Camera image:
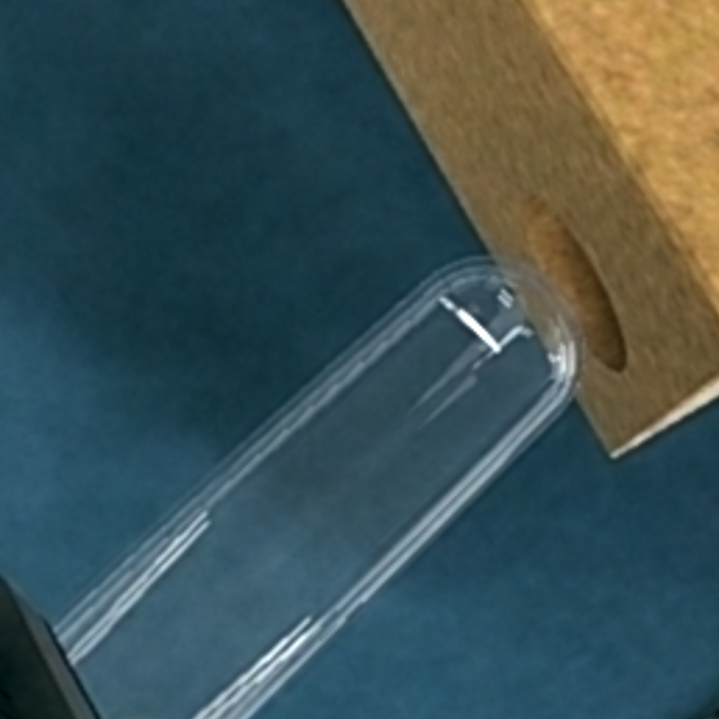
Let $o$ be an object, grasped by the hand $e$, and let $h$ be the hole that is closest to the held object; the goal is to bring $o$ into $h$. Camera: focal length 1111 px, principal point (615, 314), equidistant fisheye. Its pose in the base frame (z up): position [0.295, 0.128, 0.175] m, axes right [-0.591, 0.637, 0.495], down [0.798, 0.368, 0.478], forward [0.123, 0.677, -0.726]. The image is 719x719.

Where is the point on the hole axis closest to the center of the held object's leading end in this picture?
(556, 292)

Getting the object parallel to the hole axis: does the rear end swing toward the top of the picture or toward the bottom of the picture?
up

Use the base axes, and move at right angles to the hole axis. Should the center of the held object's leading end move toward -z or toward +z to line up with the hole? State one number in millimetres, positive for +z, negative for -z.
1.5

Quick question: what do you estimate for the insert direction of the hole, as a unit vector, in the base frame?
[-0.84, 0.54, 0.00]

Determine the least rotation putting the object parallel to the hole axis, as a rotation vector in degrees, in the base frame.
[10, 16, -2]

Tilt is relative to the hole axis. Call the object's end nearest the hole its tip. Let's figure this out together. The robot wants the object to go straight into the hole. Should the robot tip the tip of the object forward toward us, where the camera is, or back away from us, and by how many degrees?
Forward toward us, 14 degrees.

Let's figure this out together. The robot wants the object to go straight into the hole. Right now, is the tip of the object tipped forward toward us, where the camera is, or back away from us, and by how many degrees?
Back away from us, 14 degrees.

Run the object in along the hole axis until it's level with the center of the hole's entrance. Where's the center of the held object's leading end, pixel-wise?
(567, 284)

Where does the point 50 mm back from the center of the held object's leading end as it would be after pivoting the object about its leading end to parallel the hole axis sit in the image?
(136, 521)

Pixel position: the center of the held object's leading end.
(551, 292)

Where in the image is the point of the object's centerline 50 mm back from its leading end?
(199, 624)

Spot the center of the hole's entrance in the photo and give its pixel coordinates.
(572, 283)

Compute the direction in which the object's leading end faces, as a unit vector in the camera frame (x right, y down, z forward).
[0.63, -0.62, 0.47]
